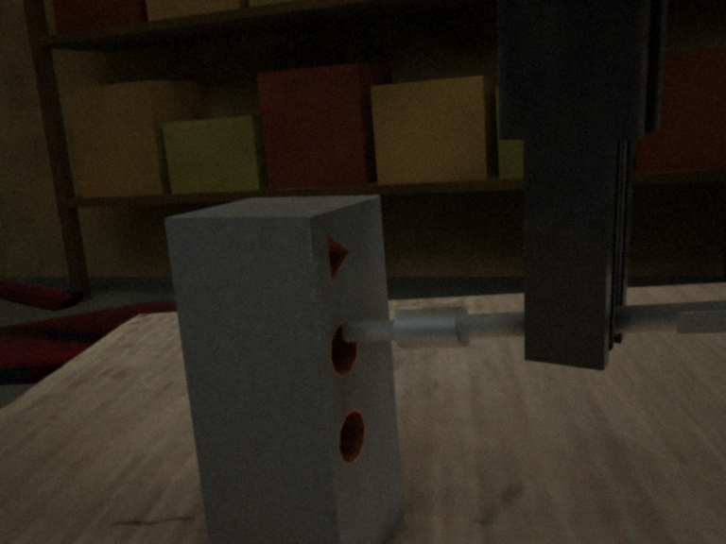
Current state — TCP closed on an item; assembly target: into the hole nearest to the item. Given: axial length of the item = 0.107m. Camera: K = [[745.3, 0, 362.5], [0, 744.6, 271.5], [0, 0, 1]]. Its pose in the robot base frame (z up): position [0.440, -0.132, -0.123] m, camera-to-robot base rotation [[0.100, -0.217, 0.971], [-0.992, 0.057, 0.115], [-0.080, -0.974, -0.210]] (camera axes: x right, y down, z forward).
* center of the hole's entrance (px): (344, 348)
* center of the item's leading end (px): (346, 332)
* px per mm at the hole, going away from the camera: 2.0
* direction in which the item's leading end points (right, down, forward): [-0.86, 0.08, 0.51]
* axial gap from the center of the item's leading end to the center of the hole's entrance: 1.1 mm
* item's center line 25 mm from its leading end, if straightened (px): (444, 339)
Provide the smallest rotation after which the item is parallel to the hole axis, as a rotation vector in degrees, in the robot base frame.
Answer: [6, -2, 1]
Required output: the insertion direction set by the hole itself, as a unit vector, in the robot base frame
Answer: [0.37, 0.93, 0.00]
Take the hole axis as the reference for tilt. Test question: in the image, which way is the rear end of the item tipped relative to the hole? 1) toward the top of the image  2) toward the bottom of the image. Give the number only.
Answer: 1
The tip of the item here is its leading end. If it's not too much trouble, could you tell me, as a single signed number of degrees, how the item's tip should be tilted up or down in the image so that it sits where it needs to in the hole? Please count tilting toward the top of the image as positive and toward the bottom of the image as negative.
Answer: +6°
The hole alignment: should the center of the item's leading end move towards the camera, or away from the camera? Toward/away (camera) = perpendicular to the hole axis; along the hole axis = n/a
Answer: away
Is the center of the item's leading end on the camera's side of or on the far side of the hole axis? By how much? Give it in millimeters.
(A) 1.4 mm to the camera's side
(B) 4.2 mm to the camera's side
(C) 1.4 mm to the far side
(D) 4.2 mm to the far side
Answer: A
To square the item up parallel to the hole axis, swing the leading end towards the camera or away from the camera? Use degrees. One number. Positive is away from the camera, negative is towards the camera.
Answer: -3
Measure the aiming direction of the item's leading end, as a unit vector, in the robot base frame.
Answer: [0.39, 0.91, -0.12]
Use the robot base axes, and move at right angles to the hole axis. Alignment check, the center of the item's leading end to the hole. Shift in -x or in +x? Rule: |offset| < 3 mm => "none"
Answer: none
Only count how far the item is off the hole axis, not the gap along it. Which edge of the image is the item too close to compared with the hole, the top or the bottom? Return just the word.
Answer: top
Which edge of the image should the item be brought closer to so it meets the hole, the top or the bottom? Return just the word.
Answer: bottom
